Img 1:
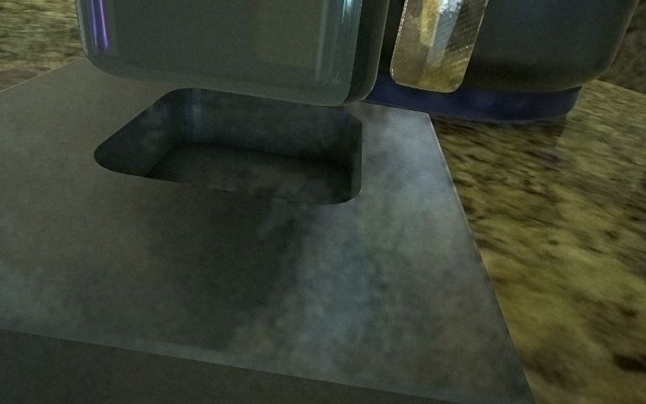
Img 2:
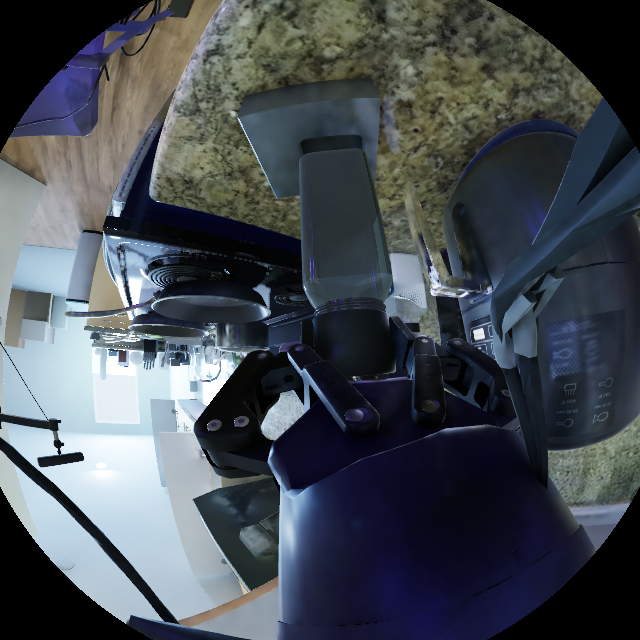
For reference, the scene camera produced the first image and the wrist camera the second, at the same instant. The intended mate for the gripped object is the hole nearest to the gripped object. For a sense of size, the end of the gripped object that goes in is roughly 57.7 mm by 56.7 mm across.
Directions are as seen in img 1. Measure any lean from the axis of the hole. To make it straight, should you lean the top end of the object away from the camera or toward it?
toward
